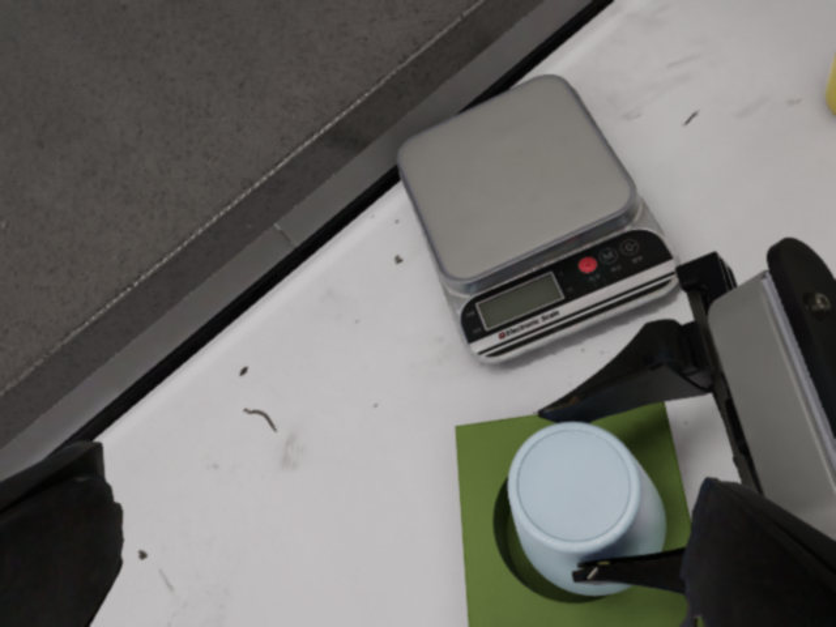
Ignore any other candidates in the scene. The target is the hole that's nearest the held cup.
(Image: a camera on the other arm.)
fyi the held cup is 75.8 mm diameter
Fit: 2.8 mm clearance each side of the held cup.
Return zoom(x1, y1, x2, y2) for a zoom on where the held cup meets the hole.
zoom(426, 217, 836, 627)
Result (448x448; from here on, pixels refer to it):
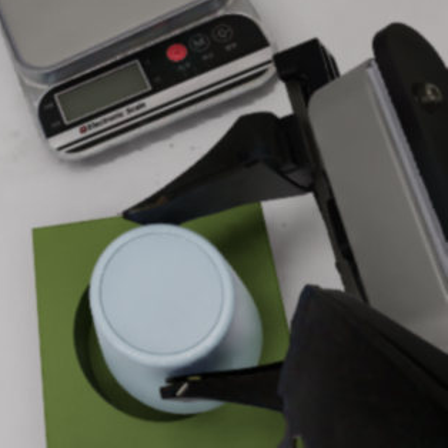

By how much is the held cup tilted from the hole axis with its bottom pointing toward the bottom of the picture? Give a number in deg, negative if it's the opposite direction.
0

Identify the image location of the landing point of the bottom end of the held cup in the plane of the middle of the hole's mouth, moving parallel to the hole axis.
(178, 330)

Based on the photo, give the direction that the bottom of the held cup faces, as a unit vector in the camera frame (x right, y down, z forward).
[0.30, 0.44, 0.85]

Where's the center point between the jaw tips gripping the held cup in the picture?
(149, 302)

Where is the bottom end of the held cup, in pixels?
(178, 329)

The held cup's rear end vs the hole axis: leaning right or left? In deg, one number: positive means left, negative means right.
-1

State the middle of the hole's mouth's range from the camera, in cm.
38.7 cm

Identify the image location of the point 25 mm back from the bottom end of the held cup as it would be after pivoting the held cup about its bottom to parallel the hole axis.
(172, 319)
